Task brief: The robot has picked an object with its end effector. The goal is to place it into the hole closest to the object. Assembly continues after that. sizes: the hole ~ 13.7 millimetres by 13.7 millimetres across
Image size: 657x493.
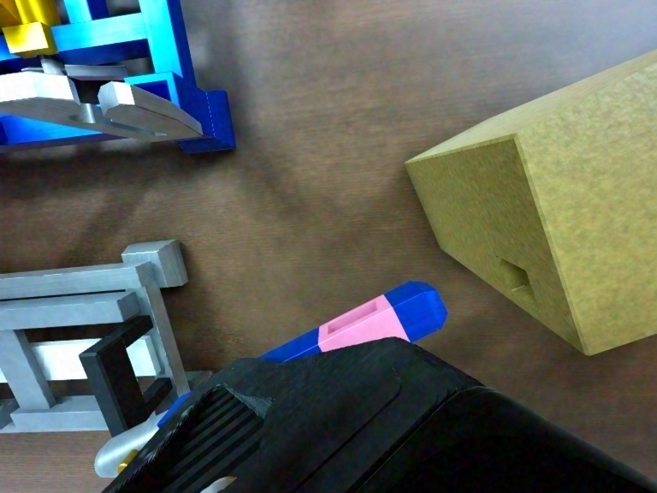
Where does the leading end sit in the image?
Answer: (436, 297)
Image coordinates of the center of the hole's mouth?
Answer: (517, 282)
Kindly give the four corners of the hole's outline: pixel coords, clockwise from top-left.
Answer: (496, 255), (525, 270), (541, 313), (509, 291)
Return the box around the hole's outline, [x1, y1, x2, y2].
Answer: [496, 255, 541, 313]
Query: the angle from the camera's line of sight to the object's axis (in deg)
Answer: 78°
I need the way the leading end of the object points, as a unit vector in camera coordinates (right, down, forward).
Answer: [0.89, -0.46, -0.05]
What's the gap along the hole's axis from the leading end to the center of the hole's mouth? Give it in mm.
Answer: 22.6 mm
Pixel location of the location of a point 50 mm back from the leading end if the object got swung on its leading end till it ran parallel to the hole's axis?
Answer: (292, 356)
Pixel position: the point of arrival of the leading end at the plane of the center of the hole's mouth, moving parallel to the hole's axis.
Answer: (513, 265)
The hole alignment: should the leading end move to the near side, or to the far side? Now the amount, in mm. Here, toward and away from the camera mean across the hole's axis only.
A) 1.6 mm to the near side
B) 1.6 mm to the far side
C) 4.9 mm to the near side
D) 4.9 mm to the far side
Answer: D
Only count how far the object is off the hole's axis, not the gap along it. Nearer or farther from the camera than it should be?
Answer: nearer
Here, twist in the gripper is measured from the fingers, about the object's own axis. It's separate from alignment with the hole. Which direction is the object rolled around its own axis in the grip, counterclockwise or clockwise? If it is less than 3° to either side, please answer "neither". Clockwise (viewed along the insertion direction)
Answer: counterclockwise
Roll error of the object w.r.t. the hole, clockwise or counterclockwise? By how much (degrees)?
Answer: counterclockwise, 6°
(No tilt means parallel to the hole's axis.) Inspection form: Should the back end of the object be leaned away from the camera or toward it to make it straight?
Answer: The back end should be leaned 6° away from the camera.
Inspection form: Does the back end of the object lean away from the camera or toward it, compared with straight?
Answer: The back end leans 6° toward the camera.
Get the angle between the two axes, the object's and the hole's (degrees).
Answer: 7°
